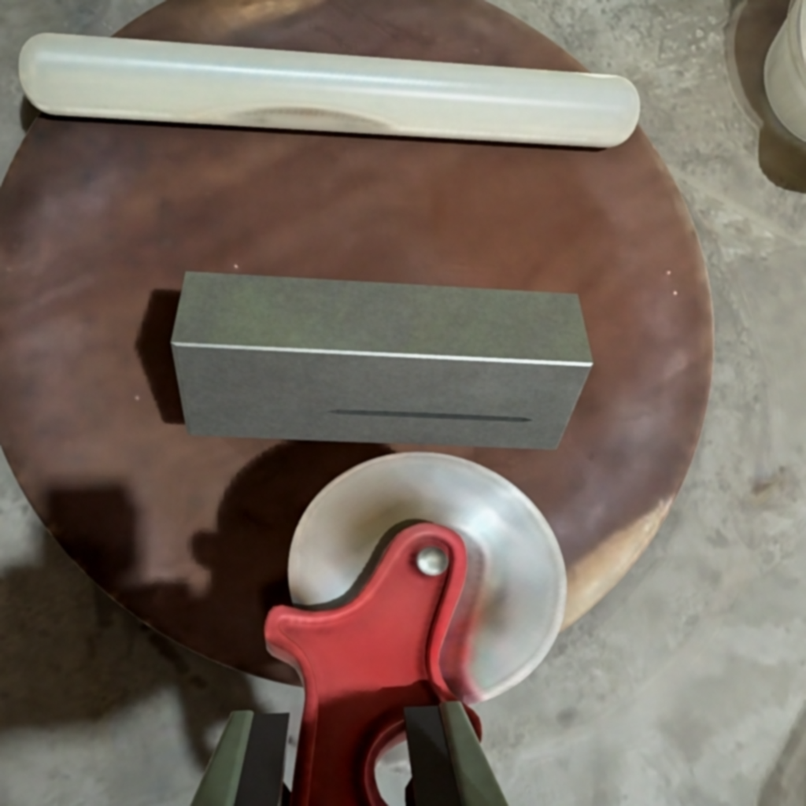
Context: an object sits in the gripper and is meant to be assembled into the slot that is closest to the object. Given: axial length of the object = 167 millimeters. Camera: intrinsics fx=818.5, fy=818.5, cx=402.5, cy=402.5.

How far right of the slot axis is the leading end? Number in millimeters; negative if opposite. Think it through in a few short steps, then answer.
Leading end at (423, 452), slot at (431, 415)
Gap along the axis ≈ 13.1 mm
Pushed straight in, it lands at (421, 415)
Its miss has a component of 9.4 px left
Scale that way ≈ 3.45 px/mm
Offset = 9.4 / 3.45 = 2.7 mm
So: -2.7
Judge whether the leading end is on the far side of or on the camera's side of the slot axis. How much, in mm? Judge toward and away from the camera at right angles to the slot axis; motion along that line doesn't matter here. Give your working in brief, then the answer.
Leading end at (423, 452), slot at (431, 415)
Gap along the axis ≈ 13.1 mm
Pushed straight in, it lands at (421, 415)
Its miss has a component of 0.6 px towards the camera
Scale that way ≈ 2.1 px/mm
Offset = 0.6 / 2.1 = 0.3 mm
So: 0.3 mm to the camera's side
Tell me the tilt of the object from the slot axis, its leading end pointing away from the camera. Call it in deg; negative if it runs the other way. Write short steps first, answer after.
Leading end at (423, 452)
50 mm back along its center line: (432, 621)
If it were straight, that would be at (431, 621)
The difference has a component of 0.6 px towards the camera
At about 1.71 px/mm, that's 0.6 / 1.71 = 0.4 mm
Its rear end leans asin(0.4 / 50) = 0° that way
So: 0
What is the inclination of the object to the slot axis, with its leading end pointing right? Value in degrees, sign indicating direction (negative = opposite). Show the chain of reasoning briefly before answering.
Leading end at (423, 452)
50 mm back along its center line: (432, 621)
If it were straight, that would be at (431, 621)
The difference has a component of 1.0 px right
At about 4.14 px/mm, that's 1.0 / 4.14 = 0.2 mm
Its rear end leans asin(0.2 / 50) = 0° that way
So: 0
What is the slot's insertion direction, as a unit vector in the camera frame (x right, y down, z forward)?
[-0.02, -0.78, 0.62]
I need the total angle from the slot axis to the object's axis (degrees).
0
